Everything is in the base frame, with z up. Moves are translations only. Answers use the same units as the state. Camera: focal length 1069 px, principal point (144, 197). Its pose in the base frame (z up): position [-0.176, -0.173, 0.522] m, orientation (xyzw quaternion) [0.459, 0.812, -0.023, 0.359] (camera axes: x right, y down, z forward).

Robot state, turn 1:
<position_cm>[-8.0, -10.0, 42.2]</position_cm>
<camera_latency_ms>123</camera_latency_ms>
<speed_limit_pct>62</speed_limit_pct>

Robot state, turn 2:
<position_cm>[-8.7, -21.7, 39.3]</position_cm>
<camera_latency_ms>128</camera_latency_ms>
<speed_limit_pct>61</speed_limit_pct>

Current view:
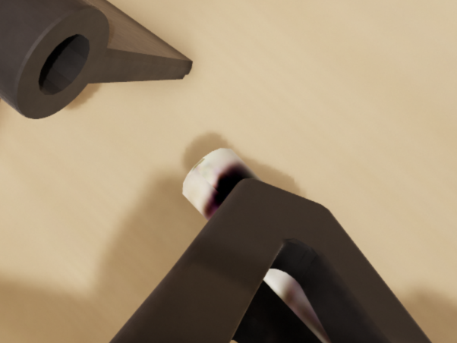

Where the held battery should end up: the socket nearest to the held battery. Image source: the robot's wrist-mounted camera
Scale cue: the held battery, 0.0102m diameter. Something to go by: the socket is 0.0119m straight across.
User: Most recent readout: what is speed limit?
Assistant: 61%

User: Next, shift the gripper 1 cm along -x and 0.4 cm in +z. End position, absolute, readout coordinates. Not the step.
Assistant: [-9.7, -21.7, 39.7]

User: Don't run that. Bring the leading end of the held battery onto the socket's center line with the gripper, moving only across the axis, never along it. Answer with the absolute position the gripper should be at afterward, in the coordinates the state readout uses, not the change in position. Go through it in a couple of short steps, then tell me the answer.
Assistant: Now at [-8.7, -21.7, 39.3]
Move by [0.1, 0.0, -0.1]
x: -8.7 + 0.1 = -8.6
y: -21.7 + 0.0 = -21.7
z: 39.3 - 0.1 = 39.2
Answer: [-8.6, -21.7, 39.2]
